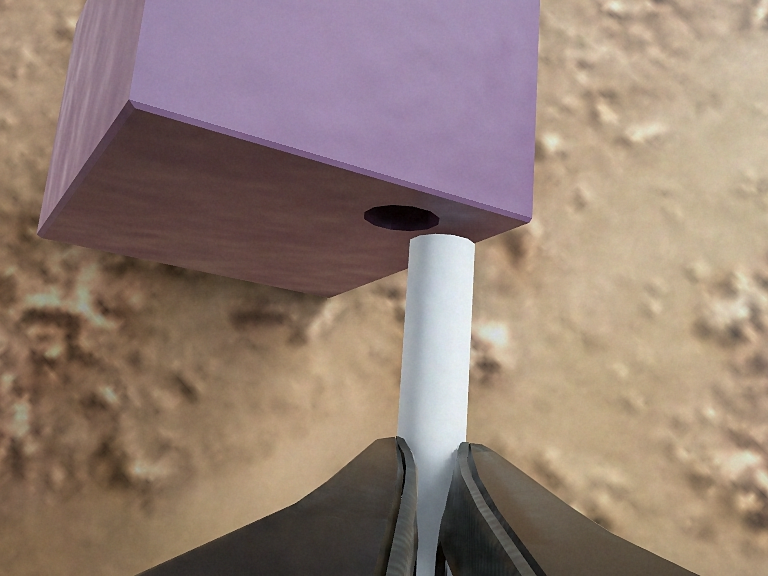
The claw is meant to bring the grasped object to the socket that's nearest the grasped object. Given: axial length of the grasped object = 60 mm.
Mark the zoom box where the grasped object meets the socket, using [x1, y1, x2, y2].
[240, 170, 550, 480]
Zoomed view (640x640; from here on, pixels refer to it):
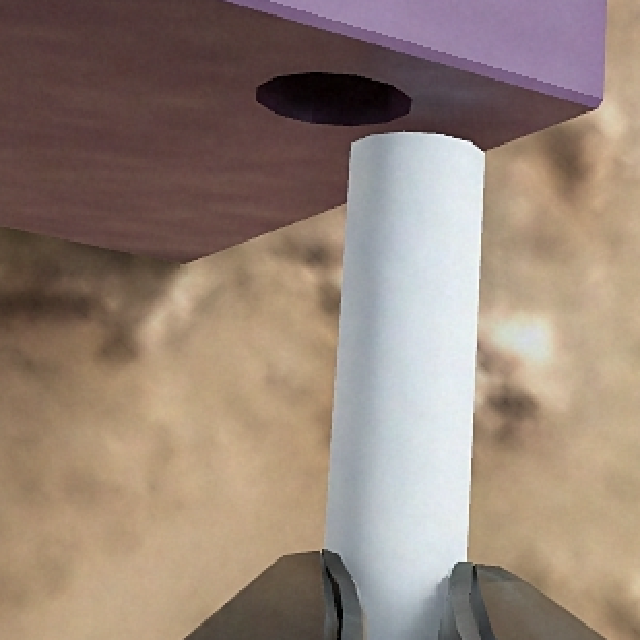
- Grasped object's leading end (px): (416, 153)
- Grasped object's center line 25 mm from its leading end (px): (392, 588)
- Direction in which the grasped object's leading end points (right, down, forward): [0.07, -0.97, 0.25]
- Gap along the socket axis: 2.8 mm
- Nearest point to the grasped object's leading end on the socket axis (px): (329, 146)
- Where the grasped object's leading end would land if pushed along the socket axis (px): (419, 107)
